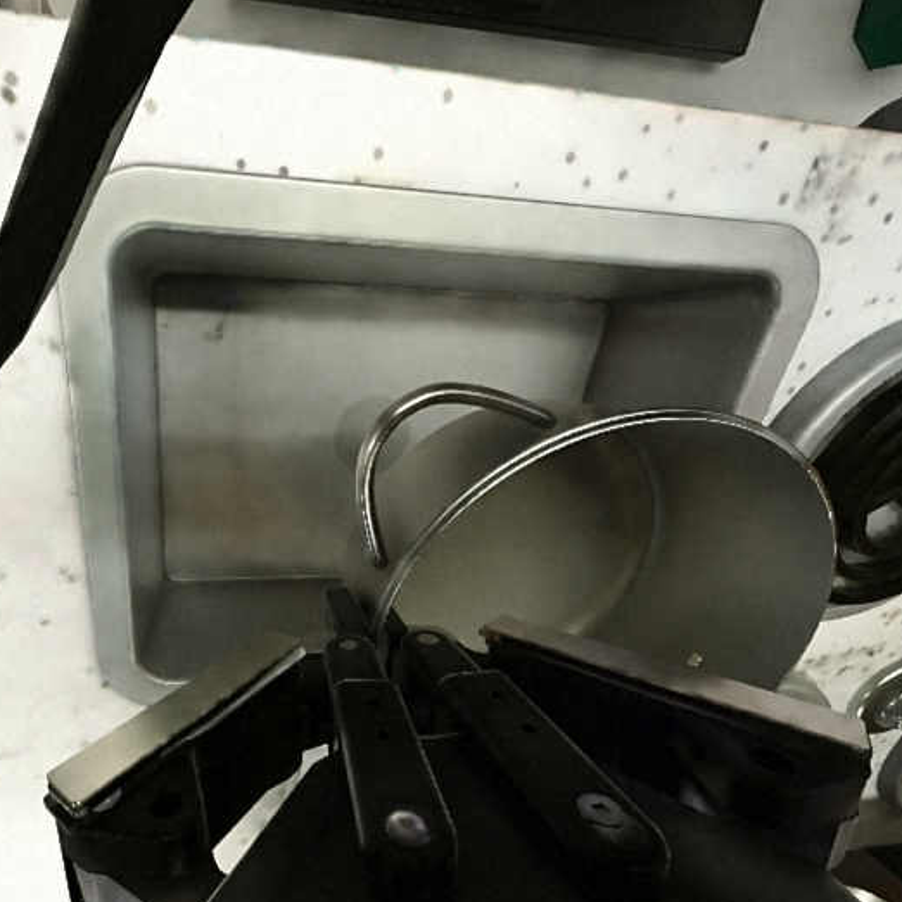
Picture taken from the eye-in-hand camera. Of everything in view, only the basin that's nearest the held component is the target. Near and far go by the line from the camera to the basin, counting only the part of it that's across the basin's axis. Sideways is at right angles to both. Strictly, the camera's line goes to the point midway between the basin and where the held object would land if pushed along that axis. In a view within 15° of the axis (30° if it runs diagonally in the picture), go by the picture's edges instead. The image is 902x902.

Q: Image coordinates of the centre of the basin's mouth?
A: [436, 499]
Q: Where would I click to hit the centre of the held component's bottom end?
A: [489, 554]
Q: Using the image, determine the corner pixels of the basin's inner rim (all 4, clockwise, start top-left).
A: [105, 225], [793, 277], [628, 658], [137, 686]
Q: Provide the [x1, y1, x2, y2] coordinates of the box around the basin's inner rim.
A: [105, 225, 793, 686]
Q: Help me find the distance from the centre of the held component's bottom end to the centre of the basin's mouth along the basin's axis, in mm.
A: 9
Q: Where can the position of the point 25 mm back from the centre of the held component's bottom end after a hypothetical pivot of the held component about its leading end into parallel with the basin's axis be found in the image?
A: [529, 587]
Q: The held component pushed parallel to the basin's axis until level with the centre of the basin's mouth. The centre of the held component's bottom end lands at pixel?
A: [478, 545]
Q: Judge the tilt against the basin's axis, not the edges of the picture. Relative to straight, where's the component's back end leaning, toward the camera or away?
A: It's leaning toward the camera.
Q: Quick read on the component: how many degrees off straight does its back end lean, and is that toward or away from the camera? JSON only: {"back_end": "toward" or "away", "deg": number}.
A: {"back_end": "toward", "deg": 3}
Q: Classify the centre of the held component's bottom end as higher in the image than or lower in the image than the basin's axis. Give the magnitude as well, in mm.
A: 3 mm lower
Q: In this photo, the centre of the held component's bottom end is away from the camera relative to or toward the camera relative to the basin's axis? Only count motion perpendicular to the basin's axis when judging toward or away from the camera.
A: away
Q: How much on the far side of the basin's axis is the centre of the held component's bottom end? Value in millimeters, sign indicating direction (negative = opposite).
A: 29
